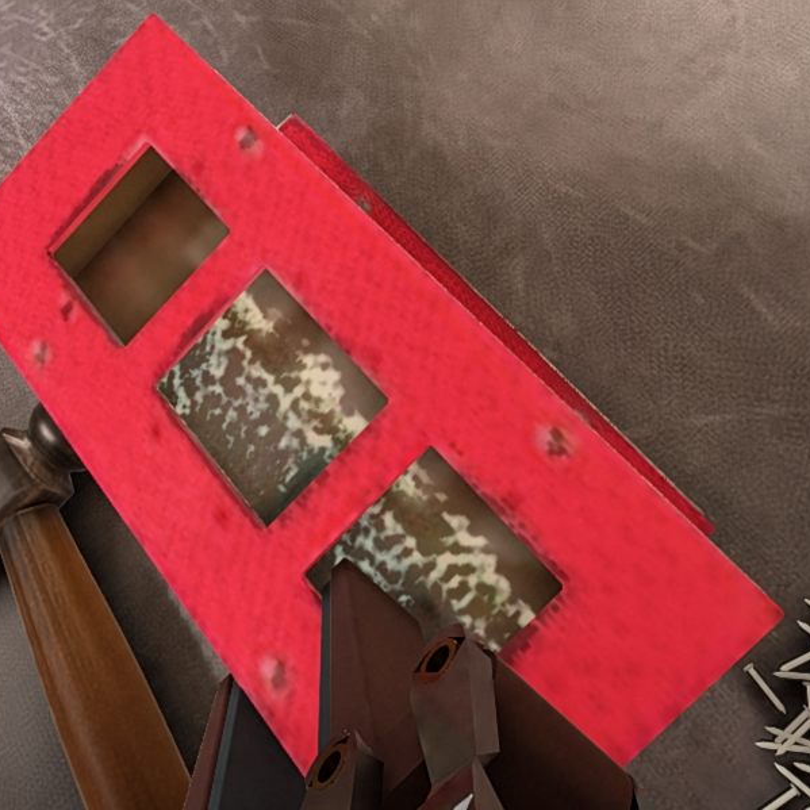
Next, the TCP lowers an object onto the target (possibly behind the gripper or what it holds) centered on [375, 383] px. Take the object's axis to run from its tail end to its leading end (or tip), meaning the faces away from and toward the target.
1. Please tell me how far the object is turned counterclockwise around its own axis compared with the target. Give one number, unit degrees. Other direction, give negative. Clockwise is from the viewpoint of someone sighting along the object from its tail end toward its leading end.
2
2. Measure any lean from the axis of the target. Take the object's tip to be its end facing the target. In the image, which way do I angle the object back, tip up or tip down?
Tip down
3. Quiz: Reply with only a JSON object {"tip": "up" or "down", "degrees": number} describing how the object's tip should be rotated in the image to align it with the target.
{"tip": "down", "degrees": 4}
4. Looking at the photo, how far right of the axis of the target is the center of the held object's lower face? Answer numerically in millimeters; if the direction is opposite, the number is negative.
0
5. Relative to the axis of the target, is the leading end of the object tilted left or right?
Right
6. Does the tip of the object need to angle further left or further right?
Further left
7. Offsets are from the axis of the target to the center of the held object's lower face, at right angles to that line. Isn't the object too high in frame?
No
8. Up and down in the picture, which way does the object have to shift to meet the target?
Up
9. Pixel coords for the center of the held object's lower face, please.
(332, 411)
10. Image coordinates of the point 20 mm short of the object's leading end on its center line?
(300, 402)
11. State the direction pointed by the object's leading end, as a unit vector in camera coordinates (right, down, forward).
[0.36, 0.22, 0.90]
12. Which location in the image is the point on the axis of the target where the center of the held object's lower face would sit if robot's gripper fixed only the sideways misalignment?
(333, 344)
